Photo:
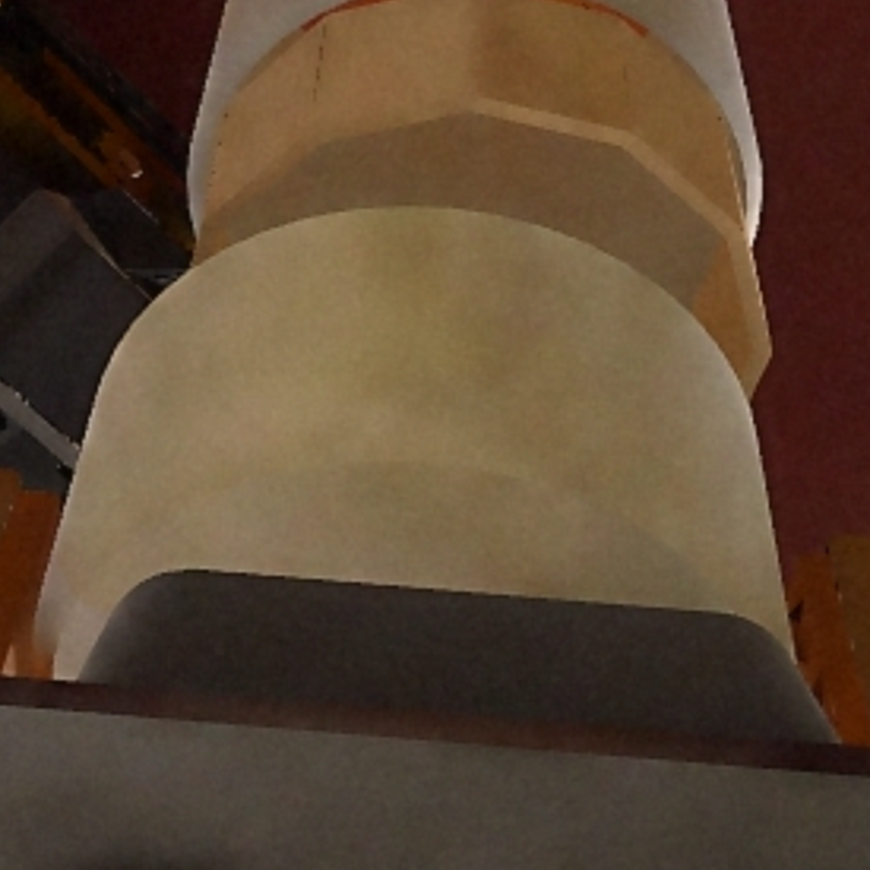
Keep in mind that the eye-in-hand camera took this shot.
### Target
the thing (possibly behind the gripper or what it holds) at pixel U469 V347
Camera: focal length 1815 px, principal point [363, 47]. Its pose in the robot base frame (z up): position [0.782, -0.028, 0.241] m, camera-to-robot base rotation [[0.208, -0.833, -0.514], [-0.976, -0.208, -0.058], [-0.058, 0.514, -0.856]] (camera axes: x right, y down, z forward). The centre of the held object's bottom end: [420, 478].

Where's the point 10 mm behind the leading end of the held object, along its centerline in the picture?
[415, 575]
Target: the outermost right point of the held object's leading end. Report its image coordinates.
[757, 493]
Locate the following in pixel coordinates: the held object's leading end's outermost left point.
[90, 463]
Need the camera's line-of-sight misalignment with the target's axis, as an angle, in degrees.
40
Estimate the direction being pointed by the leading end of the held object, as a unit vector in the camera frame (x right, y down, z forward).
[0.06, -0.50, 0.86]
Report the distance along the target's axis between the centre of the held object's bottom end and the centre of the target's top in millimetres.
10 mm
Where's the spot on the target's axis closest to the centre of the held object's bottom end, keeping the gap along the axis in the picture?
[468, 434]
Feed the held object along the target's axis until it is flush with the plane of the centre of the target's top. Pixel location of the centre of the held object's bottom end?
[424, 389]
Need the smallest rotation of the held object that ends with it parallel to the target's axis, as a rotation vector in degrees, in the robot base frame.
[0, -1, 0]
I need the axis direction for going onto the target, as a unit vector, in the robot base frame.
[0.00, 0.00, -1.00]
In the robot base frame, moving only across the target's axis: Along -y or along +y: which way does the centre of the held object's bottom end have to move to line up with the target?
-y
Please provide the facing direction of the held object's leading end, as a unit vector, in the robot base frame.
[-0.01, -0.01, -1.00]
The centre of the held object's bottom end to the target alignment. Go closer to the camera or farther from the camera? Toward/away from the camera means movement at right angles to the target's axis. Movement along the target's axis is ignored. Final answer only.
Closer
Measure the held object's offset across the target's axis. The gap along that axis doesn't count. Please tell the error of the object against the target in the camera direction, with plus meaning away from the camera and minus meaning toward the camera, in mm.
+5 mm
